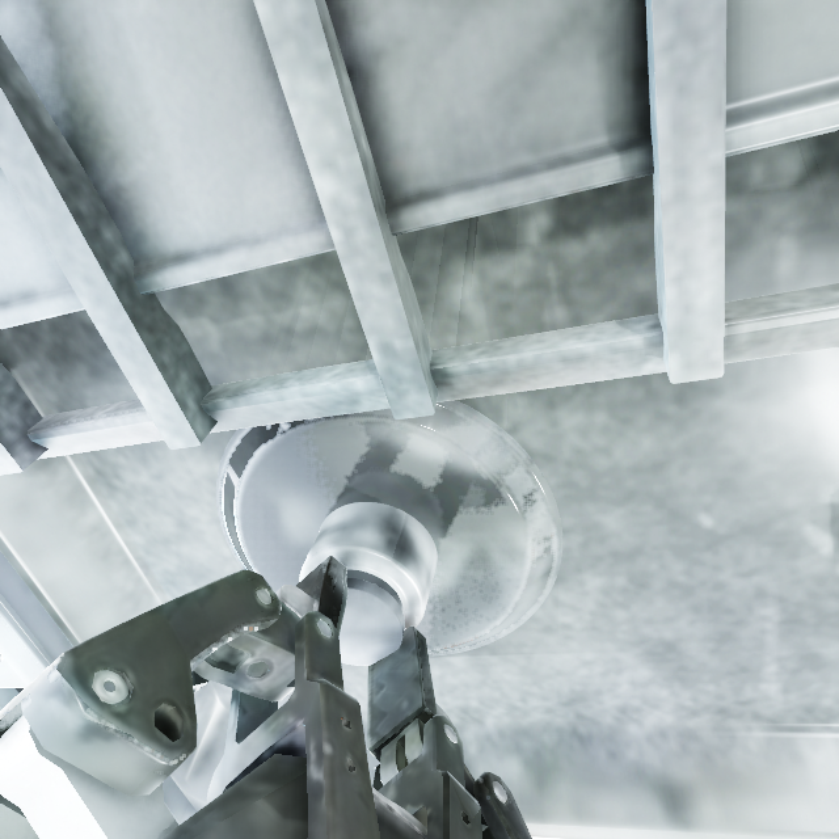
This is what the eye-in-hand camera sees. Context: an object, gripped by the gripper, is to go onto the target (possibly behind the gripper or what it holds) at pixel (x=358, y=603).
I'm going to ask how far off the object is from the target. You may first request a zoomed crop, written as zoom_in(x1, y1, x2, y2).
zoom_in(260, 510, 460, 710)
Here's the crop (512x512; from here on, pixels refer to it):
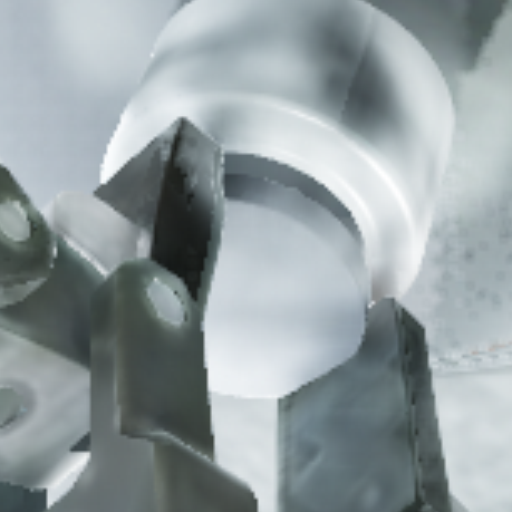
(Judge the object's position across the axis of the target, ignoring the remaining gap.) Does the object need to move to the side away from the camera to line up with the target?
No
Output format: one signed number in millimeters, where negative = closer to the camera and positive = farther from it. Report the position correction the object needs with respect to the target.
-4
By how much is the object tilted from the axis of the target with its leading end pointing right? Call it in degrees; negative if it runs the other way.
-1.4
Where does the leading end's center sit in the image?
(243, 271)
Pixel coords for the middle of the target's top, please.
(251, 237)
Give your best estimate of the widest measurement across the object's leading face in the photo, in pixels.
260 px
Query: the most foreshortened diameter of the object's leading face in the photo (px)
188 px
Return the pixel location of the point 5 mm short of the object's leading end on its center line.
(234, 299)
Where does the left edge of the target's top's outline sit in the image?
(135, 194)
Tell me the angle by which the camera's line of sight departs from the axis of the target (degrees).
50.5°
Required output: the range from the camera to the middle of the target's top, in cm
19.8 cm
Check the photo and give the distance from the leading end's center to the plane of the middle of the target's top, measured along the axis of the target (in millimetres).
2 mm
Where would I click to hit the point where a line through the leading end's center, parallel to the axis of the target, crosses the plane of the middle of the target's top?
(248, 257)
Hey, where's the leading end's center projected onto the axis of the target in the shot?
(246, 250)
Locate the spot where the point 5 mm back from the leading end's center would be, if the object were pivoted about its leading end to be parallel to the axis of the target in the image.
(232, 301)
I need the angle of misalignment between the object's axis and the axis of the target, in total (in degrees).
4.6°
